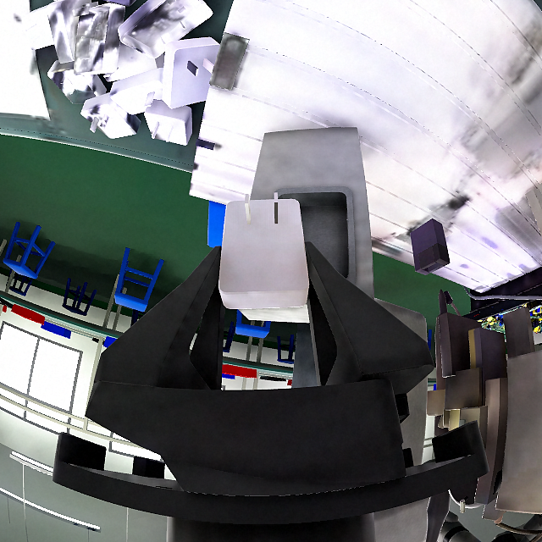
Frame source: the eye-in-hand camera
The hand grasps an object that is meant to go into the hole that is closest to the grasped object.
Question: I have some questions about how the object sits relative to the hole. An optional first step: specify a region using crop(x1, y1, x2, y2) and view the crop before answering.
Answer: crop(140, 140, 410, 410)
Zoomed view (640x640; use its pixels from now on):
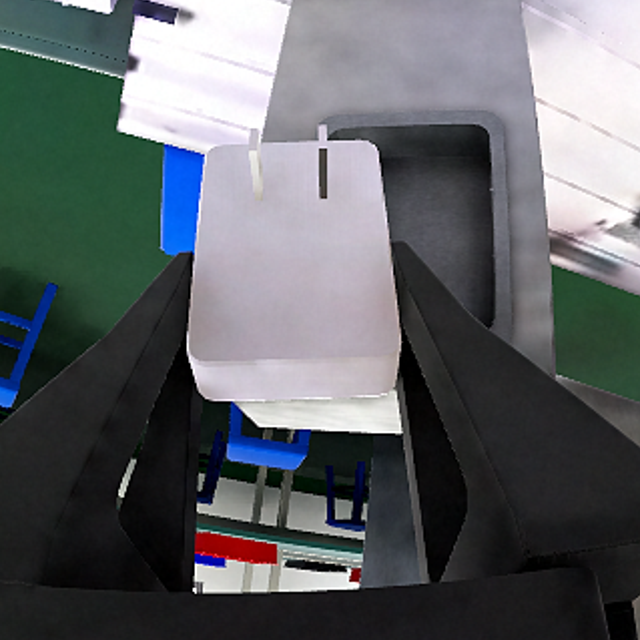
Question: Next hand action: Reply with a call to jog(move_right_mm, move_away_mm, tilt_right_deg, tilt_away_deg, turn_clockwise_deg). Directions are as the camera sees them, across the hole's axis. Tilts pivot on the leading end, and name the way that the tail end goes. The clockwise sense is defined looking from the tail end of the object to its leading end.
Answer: jog(26.5, 13.7, -12, -3, 9)
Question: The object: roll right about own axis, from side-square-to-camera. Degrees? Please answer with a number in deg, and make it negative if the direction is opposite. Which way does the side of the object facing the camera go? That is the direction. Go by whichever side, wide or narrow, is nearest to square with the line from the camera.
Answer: -2
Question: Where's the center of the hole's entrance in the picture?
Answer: (403, 218)
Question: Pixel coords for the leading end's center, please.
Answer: (294, 280)
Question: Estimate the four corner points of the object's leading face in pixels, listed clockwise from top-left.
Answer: (211, 188), (374, 182), (398, 396), (196, 402)
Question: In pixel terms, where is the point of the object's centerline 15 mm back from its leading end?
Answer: (291, 234)
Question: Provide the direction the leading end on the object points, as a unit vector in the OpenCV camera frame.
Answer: [0.02, 0.53, 0.85]
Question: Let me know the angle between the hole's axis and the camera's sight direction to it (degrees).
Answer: 34 degrees
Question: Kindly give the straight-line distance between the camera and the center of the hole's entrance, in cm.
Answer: 15.1 cm
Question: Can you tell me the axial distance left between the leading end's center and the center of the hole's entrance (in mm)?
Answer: 11 mm
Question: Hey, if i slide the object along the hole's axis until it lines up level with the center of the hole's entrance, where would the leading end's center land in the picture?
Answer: (306, 303)
